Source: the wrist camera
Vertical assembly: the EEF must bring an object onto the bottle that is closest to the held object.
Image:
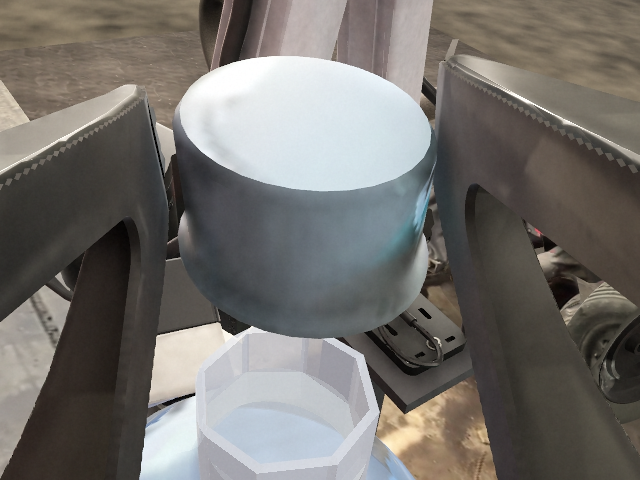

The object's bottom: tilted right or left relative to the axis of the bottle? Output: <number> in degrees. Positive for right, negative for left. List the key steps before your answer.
Bottom at (303, 244)
20 mm back along its center line: (316, 120)
If it were straight, that would be at (314, 113)
The difference has a component of 2.5 px right
At about 8.45 px/mm, that's 2.5 / 8.45 = 0.3 mm
Its rear end leans asin(0.3 / 20) = 1° that way, so its bottom points left
Answer: -1
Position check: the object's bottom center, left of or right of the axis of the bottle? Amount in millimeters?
0.7 mm right
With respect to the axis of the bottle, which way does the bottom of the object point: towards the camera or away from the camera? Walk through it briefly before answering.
If it were straight, the object would be seen about 52° from end-on
It's seen about 47° from end-on
Its rear end leans 52 - 47 = 5° towards the camera, so its bottom points away from the camera
Answer: Away
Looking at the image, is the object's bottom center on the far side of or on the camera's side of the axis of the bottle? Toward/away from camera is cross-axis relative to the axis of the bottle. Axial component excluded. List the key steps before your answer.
Bottom at (303, 244), bottle at (287, 389)
Gap along the axis ≈ 21.9 mm
Pushed straight on, it lands at (295, 351)
Its miss has a component of 38.2 px away from the camera
Scale that way ≈ 5.02 px/mm
Offset = 38.2 / 5.02 = 7.6 mm
Answer: Far side
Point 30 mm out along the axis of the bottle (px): (299, 230)
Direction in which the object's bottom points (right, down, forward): [-0.09, 0.73, 0.68]
